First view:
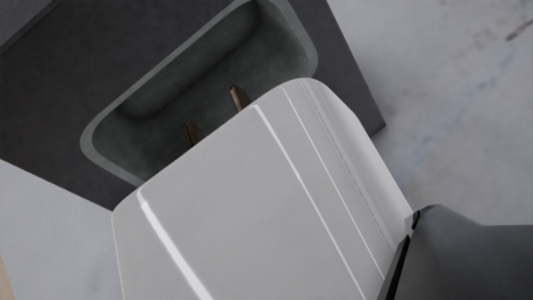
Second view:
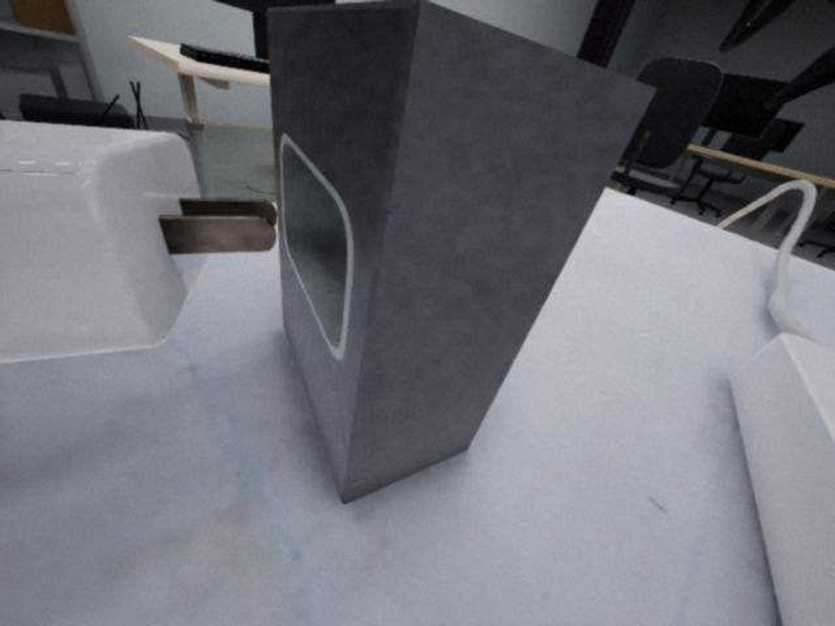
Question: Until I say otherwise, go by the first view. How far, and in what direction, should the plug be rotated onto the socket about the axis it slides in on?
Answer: 8.2 degrees clockwise
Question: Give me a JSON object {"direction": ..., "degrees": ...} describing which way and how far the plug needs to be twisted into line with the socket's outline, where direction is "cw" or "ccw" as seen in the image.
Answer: {"direction": "cw", "degrees": 8.2}
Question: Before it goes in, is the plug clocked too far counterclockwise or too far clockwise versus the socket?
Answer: counterclockwise
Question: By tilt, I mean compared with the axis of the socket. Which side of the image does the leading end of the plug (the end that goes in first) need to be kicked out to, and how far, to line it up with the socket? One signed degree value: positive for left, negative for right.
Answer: 9.0°
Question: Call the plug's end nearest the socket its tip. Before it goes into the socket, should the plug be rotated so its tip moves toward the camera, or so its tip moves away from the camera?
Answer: It should be rotated so its tip moves away from the camera.
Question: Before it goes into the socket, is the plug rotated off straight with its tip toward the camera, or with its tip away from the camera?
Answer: It's rotated with its tip toward the camera.
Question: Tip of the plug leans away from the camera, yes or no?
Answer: No
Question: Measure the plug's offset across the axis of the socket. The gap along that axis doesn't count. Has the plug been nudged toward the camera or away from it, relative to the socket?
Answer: Toward it
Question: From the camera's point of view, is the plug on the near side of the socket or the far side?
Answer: The near side.
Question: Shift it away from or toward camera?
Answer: Away
